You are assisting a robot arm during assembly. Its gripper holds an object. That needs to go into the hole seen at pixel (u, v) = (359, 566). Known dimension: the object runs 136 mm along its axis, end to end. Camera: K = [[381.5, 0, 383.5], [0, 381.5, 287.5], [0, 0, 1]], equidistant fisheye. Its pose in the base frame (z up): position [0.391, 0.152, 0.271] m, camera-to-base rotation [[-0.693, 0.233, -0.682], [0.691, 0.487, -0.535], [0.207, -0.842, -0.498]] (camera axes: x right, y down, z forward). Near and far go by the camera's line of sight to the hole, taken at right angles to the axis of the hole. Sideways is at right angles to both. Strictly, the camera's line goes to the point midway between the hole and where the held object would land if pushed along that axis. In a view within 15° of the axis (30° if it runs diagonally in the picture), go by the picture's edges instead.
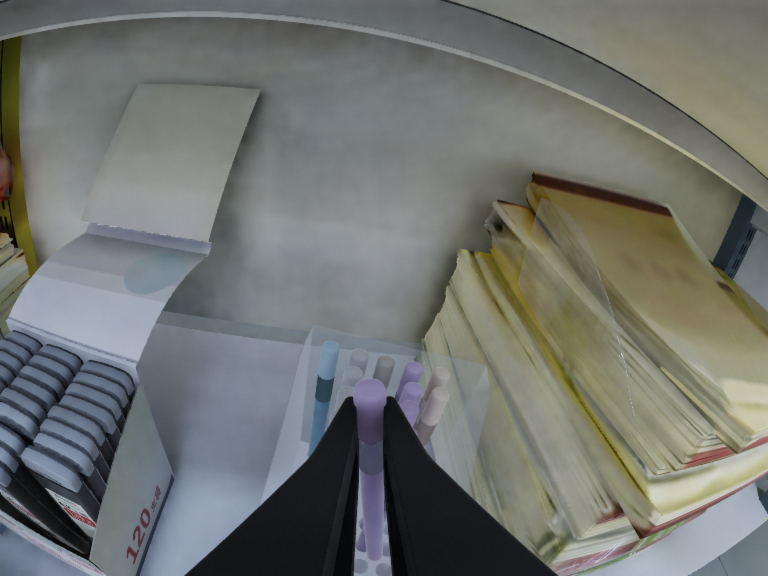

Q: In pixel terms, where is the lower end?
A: (374, 554)

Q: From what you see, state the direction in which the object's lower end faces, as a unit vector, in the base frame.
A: [-0.16, 0.12, -0.98]

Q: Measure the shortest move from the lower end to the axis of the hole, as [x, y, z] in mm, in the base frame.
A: [7.9, -1.2, 0.0]

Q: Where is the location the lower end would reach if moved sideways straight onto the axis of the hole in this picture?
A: (362, 561)

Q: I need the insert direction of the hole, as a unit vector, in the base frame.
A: [0.00, 0.00, -1.00]

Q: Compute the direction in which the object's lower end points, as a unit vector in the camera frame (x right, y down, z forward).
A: [-0.01, 0.85, 0.53]

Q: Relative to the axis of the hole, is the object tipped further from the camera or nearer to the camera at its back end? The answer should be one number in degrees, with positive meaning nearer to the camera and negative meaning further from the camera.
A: +6

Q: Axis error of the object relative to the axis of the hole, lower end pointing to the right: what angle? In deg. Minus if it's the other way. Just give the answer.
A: +10

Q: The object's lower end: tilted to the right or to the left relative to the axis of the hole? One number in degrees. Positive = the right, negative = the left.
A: +10

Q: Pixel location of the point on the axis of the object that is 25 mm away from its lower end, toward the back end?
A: (374, 539)

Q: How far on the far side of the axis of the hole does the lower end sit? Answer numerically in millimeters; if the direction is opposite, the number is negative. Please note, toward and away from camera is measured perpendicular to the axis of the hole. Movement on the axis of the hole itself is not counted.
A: +7

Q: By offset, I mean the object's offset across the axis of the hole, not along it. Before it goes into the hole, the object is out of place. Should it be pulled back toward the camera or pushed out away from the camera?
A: Pulled back

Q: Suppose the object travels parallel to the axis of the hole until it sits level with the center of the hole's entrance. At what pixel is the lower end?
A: (371, 559)

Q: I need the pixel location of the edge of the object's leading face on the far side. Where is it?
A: (378, 548)
